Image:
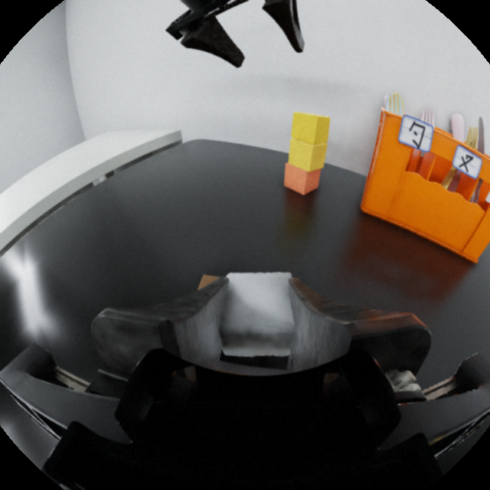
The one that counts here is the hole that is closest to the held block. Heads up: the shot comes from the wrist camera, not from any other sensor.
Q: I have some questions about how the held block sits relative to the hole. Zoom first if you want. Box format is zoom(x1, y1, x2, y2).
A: zoom(190, 250, 340, 400)
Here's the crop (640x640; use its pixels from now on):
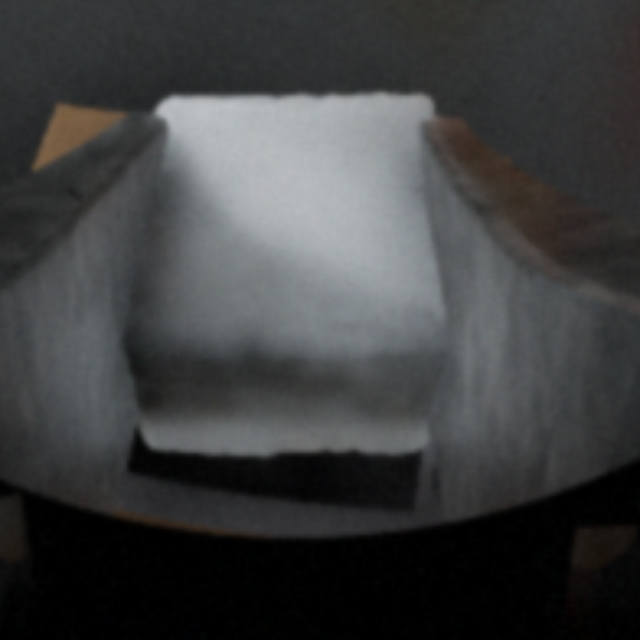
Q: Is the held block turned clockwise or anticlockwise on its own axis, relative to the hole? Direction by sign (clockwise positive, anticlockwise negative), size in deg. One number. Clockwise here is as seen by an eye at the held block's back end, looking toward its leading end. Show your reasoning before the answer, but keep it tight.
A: Across its leading end, its midline runs from (149, 330) to (423, 333)
Matched to the hole, that would run from (152, 315) to (424, 349)
So it's rolled about 8° anticlockwise
=> -8
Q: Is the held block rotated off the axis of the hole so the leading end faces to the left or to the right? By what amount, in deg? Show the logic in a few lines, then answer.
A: Leading end at (286, 334)
20 mm back along its center line: (287, 244)
If it were straight, that would be at (289, 259)
The difference has a component of 3.0 px to the left
At about 9.38 px/mm, that's 3.0 / 9.38 = 0.3 mm
Its back end leans asin(0.3 / 20) = 1° that way, so its leading end points to the right
=> 1° right
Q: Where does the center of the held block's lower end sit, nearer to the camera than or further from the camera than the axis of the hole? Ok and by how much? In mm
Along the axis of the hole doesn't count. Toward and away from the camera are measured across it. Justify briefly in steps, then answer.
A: Leading end at (286, 334), hole at (288, 347)
Gap along the axis ≈ 2.0 mm
Pushed straight in, it lands at (286, 340)
Its miss has a component of 6.7 px further from the camera
Scale that way ≈ 7.14 px/mm
Offset = 6.7 / 7.14 = 0.9 mm
=> 0.9 mm further
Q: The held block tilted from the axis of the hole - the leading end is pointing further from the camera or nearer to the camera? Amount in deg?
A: 6° nearer
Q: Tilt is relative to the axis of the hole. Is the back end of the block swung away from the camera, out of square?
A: Yes
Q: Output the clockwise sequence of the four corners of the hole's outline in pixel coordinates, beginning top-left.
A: (169, 196), (451, 231), (430, 517), (97, 466)
